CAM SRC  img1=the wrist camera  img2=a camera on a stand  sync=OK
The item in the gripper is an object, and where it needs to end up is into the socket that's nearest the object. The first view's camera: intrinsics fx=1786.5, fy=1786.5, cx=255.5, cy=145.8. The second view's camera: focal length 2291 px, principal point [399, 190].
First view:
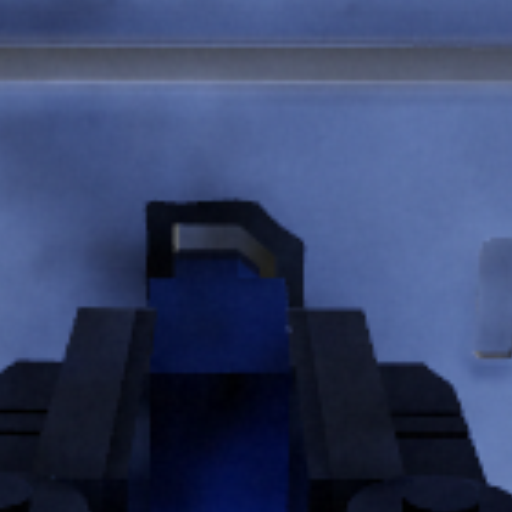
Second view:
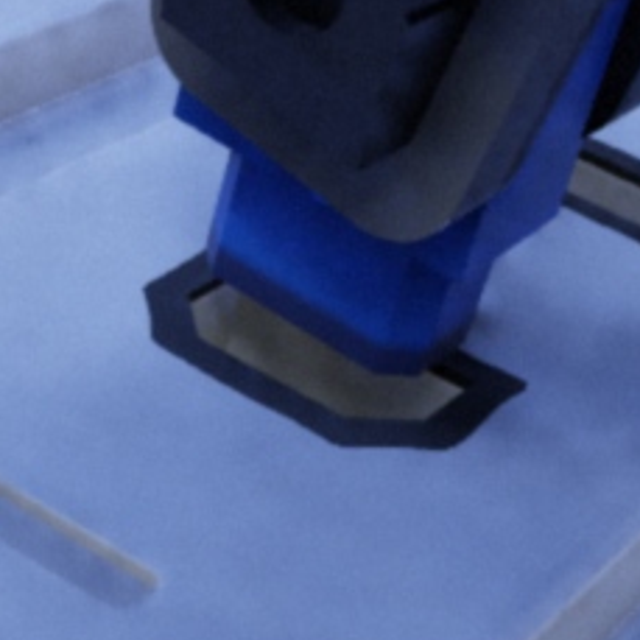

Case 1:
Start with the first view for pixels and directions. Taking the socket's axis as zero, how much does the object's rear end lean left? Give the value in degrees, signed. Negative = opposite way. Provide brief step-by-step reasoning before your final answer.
Leading end at [219, 325]
20 mm back along its center line: [218, 436]
If it were straight, that would be at [214, 452]
The difference has a component of 3.8 px right
At about 11.39 px/mm, that's 3.8 / 11.39 = 0.3 mm
Its rear end leans asin(0.3 / 20) = 1° that way, so its leading end points left
Answer: -1

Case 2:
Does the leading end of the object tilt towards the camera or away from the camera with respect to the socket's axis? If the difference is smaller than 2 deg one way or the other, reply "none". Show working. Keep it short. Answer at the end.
If it were straight, the object would be seen about 34° from end-on
It's seen about 29° from end-on
Its rear end leans 34 - 29 = 5° towards the camera, so its leading end points away from the camera
Answer: away

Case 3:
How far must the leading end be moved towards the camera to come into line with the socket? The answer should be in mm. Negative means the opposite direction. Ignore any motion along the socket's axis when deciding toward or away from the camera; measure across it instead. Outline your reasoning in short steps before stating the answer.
The first view: leading end at [219, 325], socket at [222, 305]
The second view: leading end at [325, 300], socket at [315, 346]
Let g be the gap along the axis, d the offset away from the first view's camera, and s the offset to the right in the first view
s ≈ -0.3 mm
In the first view it looks 1.9 mm out along the axis: 0.55 g + 0.84 d = 1.9
In the second view it looks 2.9 mm out along the axis: 0.85 g + 0.26 d - 0.46 s = 2.9
Solving: g = 3.2 mm, d = 0.2 mm
Answer: 0.2

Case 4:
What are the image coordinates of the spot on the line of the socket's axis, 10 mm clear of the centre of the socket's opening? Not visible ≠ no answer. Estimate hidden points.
[221, 364]

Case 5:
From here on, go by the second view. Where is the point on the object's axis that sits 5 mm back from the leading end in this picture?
[345, 236]

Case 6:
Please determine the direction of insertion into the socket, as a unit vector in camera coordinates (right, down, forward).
[-0.20, 0.86, 0.46]

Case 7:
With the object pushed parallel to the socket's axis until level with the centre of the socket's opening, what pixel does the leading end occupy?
[316, 343]

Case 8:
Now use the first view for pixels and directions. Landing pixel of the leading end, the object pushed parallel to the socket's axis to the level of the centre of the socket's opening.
[219, 306]
